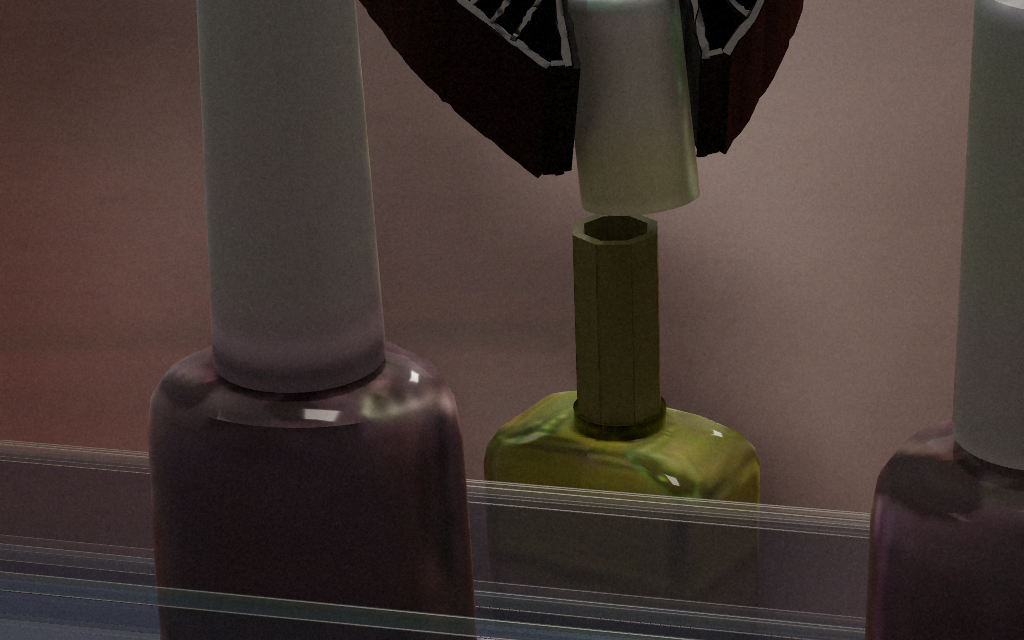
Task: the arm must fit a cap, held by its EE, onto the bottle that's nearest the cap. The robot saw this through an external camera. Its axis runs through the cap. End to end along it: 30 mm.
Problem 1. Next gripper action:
Swing the cap's top 5° right and 6° closer to the camera, pivoting on its bottom. Shift the cap 3.5 mm left. Then guide it straight on.
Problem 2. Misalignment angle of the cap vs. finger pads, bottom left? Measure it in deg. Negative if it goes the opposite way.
0
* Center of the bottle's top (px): (615, 228)
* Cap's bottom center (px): (640, 198)
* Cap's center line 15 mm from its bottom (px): (629, 91)
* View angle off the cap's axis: 74°
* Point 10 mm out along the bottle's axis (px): (614, 159)
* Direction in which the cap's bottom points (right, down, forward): [0.12, 0.95, 0.30]
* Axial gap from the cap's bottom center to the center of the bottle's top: 4.2 mm
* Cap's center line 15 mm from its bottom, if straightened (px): (638, 94)
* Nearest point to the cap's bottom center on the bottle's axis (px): (615, 199)
